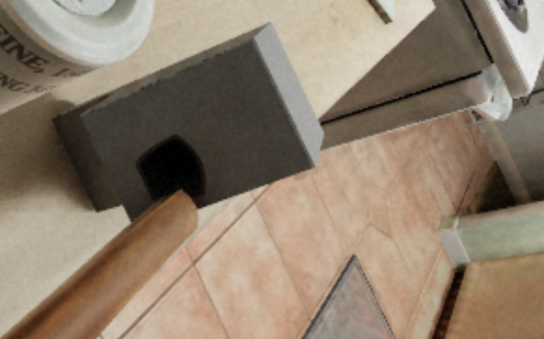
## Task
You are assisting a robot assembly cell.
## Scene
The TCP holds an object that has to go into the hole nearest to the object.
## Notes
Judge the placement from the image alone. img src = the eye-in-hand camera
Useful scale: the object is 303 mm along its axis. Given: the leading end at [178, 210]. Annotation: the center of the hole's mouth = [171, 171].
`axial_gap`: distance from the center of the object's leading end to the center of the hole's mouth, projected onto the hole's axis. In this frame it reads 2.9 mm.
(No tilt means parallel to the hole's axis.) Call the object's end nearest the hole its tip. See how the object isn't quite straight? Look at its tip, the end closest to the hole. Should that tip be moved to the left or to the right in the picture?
Left
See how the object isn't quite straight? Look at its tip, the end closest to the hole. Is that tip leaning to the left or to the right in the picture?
Right
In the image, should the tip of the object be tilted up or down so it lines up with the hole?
down
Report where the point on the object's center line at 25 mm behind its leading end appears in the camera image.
[138, 247]
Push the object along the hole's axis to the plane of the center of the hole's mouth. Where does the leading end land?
[181, 206]
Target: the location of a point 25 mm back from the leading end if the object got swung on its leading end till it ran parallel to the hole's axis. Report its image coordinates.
[154, 245]
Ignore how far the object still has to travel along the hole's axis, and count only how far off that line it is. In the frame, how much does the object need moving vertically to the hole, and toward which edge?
11.1 mm, toward the top edge
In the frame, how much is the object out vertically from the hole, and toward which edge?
11.1 mm, toward the bottom edge
